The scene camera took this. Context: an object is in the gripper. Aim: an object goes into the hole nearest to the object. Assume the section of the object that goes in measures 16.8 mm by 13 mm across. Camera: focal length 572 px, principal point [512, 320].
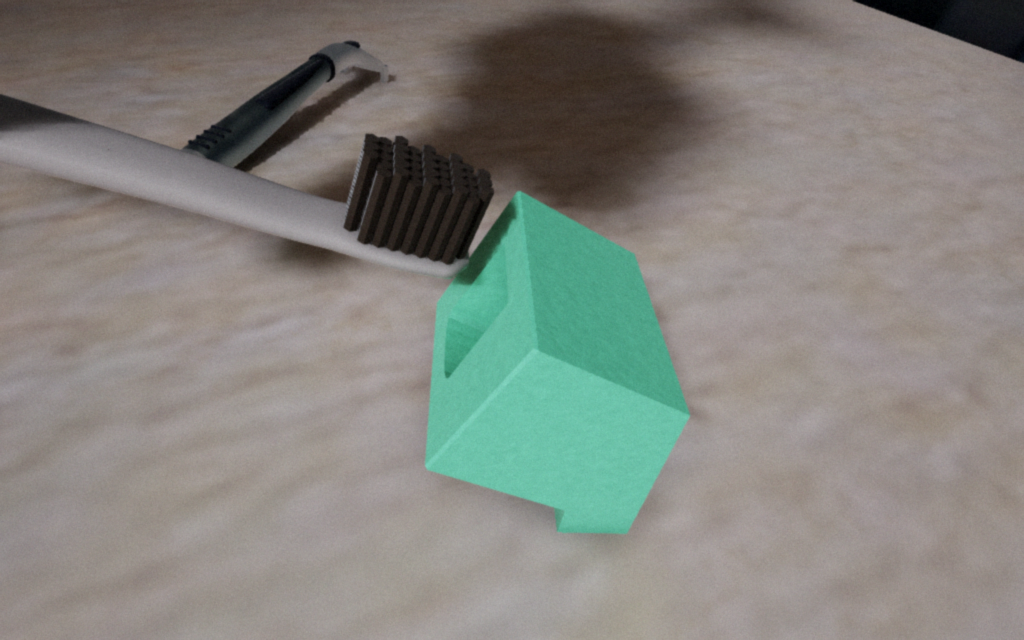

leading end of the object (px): [480, 227]
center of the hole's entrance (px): [473, 311]
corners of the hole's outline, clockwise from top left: [504, 240], [508, 305], [443, 384], [446, 316]
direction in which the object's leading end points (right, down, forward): [0.91, 0.20, 0.37]
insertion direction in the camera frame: [0.84, 0.37, 0.40]
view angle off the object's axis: 73.7°
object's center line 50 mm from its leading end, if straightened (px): [144, 57]
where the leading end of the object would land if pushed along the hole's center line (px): [514, 244]
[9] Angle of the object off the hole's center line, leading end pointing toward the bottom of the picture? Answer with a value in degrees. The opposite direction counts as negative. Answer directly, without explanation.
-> -10.8
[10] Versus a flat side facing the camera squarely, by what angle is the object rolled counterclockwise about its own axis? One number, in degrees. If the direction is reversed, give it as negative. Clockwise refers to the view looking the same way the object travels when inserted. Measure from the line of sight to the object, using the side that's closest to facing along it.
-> -31.2
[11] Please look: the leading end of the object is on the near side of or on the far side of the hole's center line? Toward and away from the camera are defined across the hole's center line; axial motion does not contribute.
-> near side
